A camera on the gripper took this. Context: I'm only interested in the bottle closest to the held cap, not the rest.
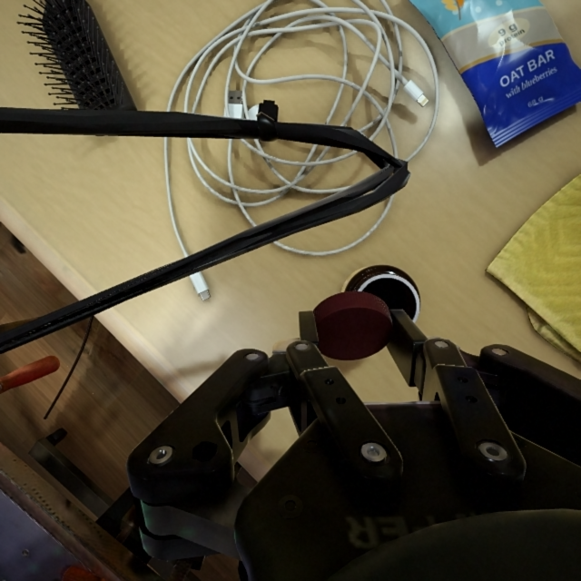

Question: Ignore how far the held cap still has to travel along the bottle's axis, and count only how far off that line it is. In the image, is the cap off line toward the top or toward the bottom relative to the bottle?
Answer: Toward the bottom

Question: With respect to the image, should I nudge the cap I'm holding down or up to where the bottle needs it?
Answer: up

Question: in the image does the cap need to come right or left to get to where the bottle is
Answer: right

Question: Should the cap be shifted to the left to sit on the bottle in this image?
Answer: No

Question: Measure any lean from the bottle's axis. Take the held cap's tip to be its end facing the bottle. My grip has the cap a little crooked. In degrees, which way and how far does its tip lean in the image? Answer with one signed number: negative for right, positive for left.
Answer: 6.9°

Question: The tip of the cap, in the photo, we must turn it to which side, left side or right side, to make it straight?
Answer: right

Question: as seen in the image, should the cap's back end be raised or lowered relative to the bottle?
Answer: it should be raised.

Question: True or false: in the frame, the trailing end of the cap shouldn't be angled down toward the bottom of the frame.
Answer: True

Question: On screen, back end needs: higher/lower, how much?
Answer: Higher, 38.1°
